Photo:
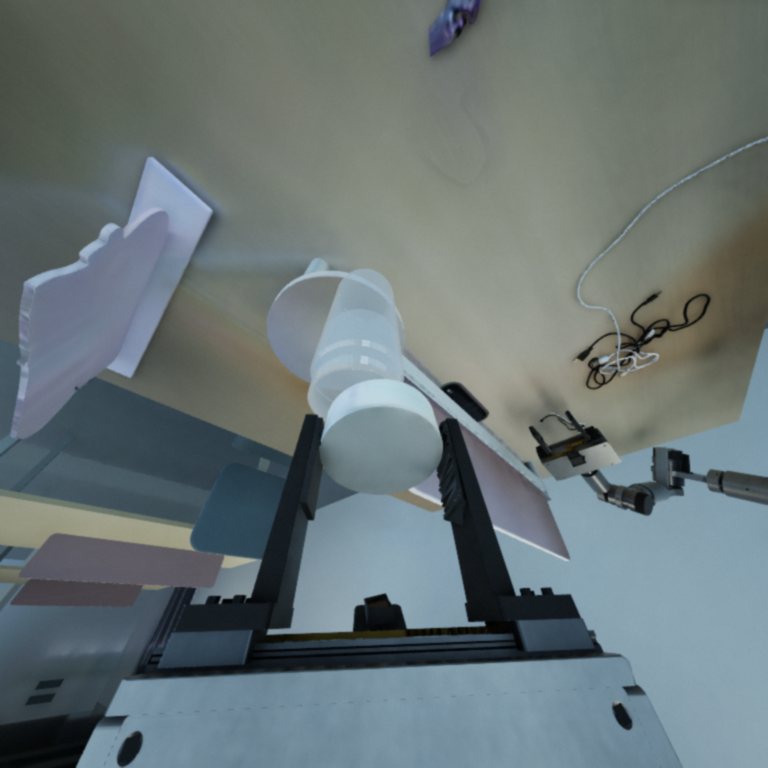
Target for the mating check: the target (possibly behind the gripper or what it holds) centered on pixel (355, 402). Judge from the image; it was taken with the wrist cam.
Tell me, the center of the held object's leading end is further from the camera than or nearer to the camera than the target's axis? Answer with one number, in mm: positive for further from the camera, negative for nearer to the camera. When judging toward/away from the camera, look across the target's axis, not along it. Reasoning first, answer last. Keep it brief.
Leading end at (380, 425), target at (355, 402)
Gap along the axis ≈ 17.2 mm
Pushed straight on, it lands at (380, 405)
Its miss has a component of 1.6 px further from the camera
Scale that way ≈ 0.94 px/mm
Offset = 1.6 / 0.94 = 1.7 mm
Answer: 1.7
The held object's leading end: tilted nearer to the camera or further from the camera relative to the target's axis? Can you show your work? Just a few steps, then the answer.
If it were straight, the held object would be seen about 55° from end-on
It's seen about 40° from end-on
Its back end leans 55 - 40 = 15° nearer to the camera, so its leading end points further from the camera
Answer: Further
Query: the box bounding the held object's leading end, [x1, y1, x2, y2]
[326, 379, 434, 462]
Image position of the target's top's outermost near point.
(354, 367)
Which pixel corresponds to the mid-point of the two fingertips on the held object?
(381, 431)
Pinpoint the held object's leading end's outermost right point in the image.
(433, 426)
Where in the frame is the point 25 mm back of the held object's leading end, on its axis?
(382, 454)
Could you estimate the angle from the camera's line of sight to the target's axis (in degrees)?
50 degrees
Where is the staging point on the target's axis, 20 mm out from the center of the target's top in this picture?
(353, 426)
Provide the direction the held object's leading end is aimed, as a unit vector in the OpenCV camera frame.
[-0.04, -0.50, 0.86]
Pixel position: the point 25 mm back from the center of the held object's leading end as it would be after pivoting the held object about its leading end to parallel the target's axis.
(381, 461)
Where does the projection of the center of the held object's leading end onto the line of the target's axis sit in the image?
(353, 423)
